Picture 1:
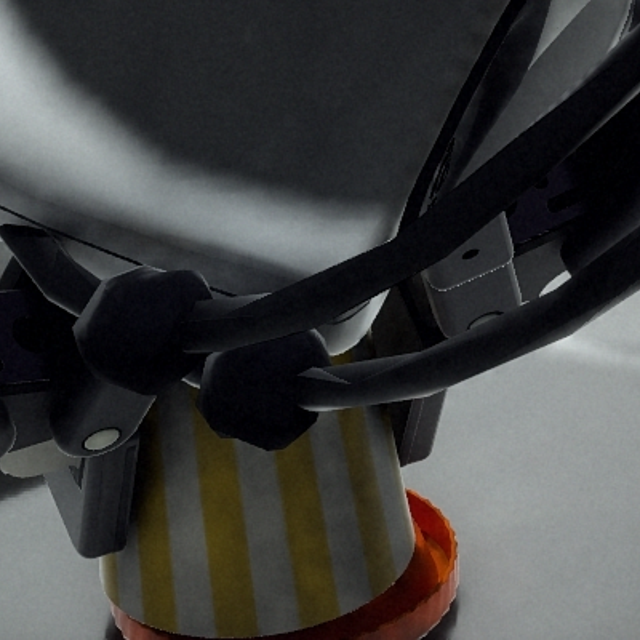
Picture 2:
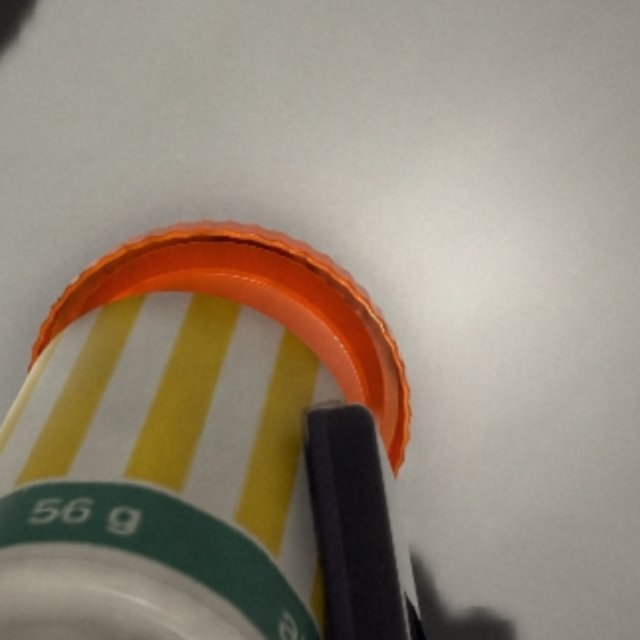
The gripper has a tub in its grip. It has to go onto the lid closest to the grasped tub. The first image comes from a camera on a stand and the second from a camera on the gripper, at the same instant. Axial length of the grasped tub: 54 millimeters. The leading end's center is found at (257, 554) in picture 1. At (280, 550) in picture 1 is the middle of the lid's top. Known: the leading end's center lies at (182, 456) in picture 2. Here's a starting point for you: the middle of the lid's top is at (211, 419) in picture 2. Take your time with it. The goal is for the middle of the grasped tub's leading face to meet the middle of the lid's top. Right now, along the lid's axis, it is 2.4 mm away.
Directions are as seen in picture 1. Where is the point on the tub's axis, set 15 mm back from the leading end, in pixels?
(245, 464)

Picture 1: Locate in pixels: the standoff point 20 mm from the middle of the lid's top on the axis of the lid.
(269, 431)

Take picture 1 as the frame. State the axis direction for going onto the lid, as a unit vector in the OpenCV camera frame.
[0.09, 0.89, 0.45]

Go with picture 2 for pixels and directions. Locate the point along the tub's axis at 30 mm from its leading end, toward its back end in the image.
(136, 592)

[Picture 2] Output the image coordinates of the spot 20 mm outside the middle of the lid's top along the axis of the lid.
(194, 499)

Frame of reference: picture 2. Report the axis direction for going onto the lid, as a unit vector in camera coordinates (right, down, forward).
[0.15, -0.32, 0.93]

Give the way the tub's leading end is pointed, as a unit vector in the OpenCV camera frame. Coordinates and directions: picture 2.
[0.18, -0.30, 0.94]

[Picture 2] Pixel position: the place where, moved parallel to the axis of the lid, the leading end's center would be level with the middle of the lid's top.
(184, 447)

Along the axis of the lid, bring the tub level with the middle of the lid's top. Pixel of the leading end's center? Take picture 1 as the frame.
(258, 568)

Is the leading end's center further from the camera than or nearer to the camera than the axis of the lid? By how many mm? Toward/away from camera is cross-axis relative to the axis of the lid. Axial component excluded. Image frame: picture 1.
nearer, 5 mm

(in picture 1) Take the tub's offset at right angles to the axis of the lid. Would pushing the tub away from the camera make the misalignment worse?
No

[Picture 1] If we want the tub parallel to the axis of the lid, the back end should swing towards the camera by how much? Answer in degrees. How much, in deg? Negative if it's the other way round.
1

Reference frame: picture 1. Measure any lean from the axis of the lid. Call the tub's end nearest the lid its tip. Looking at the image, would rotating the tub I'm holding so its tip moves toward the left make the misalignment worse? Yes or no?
No

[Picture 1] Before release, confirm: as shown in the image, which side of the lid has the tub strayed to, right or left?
Left
